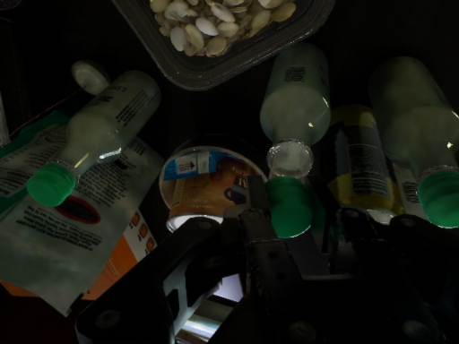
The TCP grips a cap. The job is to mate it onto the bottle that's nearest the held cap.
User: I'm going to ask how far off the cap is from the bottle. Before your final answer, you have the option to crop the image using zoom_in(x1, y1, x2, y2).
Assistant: zoom_in(230, 130, 340, 240)
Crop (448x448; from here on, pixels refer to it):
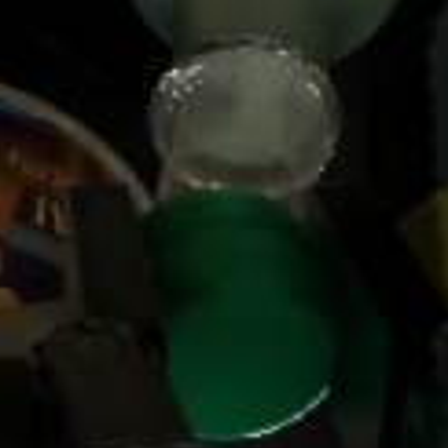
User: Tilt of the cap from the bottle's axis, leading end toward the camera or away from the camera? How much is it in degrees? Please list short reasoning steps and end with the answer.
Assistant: Leading end at [210, 268]
10 mm back along its center line: [223, 319]
If it were straight, that would be at [203, 322]
The difference has a component of 4.1 px toward the camera
At about 6.07 px/mm, that's 4.1 / 6.07 = 0.7 mm
Its tail end leans asin(0.7 / 10) = 4° that way, so its leading end points away from the camera
Final answer: Away, 4°
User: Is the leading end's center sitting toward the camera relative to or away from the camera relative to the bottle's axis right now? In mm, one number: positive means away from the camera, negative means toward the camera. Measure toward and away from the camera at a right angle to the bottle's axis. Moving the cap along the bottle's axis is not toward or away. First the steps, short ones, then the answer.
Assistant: Leading end at [210, 268], bottle at [235, 195]
Gap along the axis ≈ 14.1 mm
Pushed straight on, it lands at [219, 198]
Its miss has a component of 5.5 px away from the camera
Scale that way ≈ 5.89 px/mm
Offset = 5.5 / 5.89 = 0.9 mm
Final answer: 0.9
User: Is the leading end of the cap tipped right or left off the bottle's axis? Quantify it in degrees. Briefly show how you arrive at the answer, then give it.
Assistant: Leading end at [210, 268]
10 mm back along its center line: [223, 319]
If it were straight, that would be at [203, 322]
The difference has a component of 19.2 px right
At about 8.52 px/mm, that's 19.2 / 8.52 = 2.3 mm
Its tail end leans asin(2.3 / 10) = 13° that way, so its leading end points left
Final answer: Left, 13°
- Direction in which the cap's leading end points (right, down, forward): [-0.03, -0.56, 0.83]
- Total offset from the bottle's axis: 2.2 mm
